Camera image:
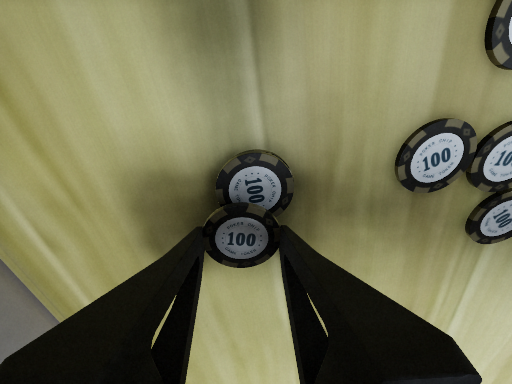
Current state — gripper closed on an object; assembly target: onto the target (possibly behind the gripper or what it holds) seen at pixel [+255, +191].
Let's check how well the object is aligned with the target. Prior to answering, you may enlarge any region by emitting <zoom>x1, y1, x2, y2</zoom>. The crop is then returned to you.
<zoom>130, 120, 330, 320</zoom>
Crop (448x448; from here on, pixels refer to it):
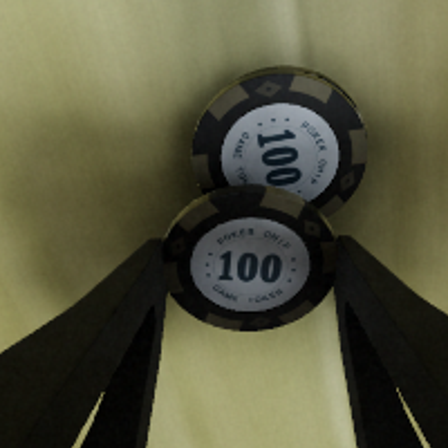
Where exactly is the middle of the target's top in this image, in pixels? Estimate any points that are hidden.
[280, 159]
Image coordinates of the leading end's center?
[250, 258]
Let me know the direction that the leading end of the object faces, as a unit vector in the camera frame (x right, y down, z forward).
[-0.06, -0.47, 0.88]
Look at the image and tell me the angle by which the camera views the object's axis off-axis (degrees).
38.9
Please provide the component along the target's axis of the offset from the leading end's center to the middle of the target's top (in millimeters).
8.3
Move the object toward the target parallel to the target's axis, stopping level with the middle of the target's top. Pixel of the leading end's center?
[250, 237]
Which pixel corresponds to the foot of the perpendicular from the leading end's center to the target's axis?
[282, 177]
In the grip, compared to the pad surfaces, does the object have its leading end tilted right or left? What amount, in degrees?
Unclear from this view: somewhere between 24.0° left and 13.0° right. A closer look or another angle would help.
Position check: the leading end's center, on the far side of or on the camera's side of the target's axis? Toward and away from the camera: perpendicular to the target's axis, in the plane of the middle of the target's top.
Far side
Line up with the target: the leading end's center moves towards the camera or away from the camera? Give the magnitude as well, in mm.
21.0 mm towards
